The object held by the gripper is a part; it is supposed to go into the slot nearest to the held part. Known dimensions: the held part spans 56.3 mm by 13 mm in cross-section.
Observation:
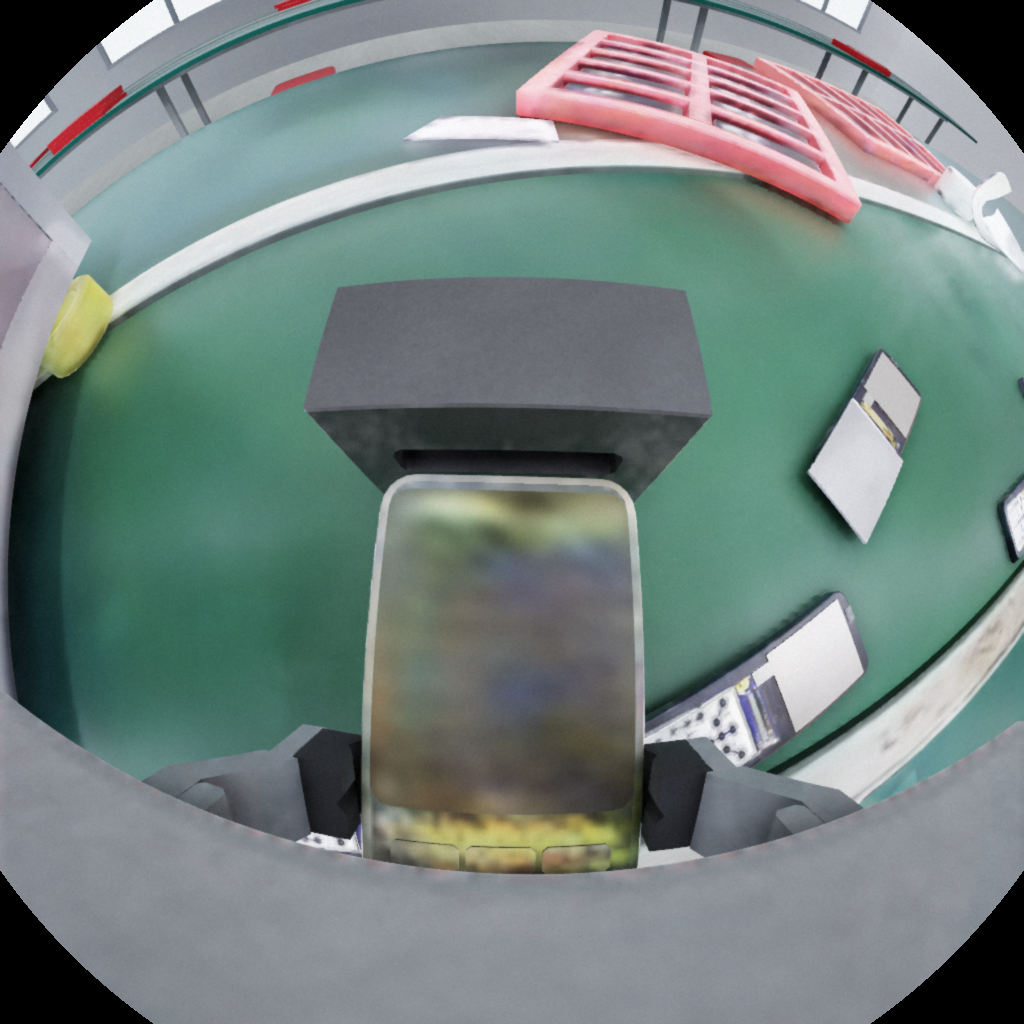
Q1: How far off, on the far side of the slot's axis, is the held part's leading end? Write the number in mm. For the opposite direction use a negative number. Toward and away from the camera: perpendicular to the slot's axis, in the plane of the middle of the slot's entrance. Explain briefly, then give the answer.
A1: Leading end at (508, 482), slot at (507, 462)
Gap along the axis ≈ 9.5 mm
Pushed straight in, it lands at (509, 444)
Its miss has a component of 17.6 px toward the camera
Scale that way ≈ 1.55 px/mm
Offset = 17.6 / 1.55 = 11.4 mm
So: -11.4
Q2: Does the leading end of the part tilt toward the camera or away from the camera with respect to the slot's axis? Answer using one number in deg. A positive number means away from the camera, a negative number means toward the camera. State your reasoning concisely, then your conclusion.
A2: If it were straight, the part would be seen about 71° from end-on
It's seen about 65° from end-on
Its back end leans 71 - 65 = 6° toward the camera, so its leading end points away from the camera
So: +6
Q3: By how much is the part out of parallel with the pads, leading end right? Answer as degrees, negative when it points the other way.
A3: 0
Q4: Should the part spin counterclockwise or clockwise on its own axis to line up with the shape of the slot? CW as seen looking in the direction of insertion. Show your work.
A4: Across its leading end, its midline runs from (402, 480) to (615, 486)
Matched to the slot, that would run from (402, 481) to (615, 484)
So it's rolled about 2° clockwise
So: Counterclockwise
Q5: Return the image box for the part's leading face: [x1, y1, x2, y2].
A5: [396, 469, 621, 495]
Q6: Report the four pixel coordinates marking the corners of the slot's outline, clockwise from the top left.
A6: (388, 449), (626, 453), (613, 475), (404, 471)
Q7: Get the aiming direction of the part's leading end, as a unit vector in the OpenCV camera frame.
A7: [0.02, -0.93, 0.36]
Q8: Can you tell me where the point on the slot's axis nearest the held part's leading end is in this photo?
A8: (506, 497)
